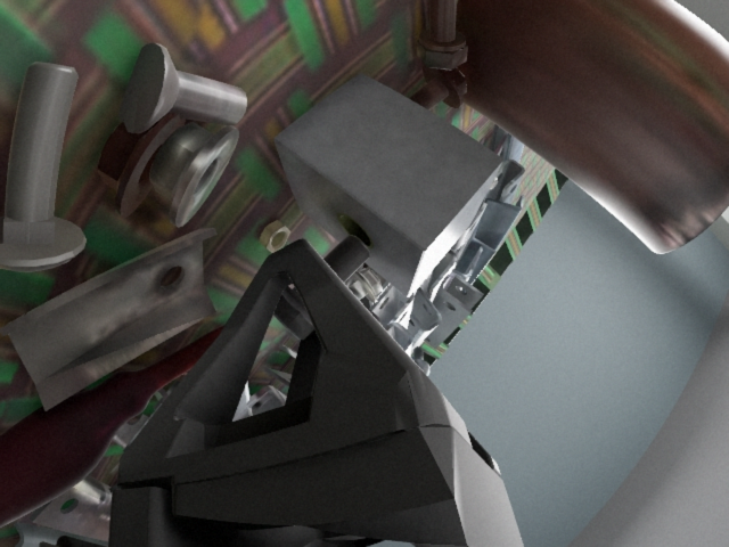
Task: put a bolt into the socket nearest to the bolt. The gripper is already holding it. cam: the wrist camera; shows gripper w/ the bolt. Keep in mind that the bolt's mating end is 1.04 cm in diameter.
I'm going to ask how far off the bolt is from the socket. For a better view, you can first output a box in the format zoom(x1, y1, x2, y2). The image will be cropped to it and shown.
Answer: zoom(260, 190, 410, 340)
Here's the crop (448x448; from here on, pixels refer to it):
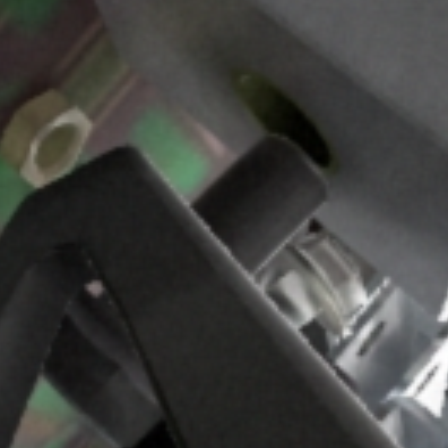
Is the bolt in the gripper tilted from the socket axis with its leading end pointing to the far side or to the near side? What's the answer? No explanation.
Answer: Near side
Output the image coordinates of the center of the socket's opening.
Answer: [284, 122]
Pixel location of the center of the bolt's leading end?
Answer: [301, 161]
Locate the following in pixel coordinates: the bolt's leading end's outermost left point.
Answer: [269, 127]
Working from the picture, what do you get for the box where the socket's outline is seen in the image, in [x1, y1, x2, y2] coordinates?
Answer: [238, 76, 331, 167]
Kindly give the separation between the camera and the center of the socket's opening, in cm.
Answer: 12.0 cm
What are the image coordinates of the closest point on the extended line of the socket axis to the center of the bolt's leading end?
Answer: [272, 134]
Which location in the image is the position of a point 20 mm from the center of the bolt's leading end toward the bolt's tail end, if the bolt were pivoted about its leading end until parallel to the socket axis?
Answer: [177, 292]
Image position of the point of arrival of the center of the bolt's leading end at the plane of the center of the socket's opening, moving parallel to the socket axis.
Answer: [313, 149]
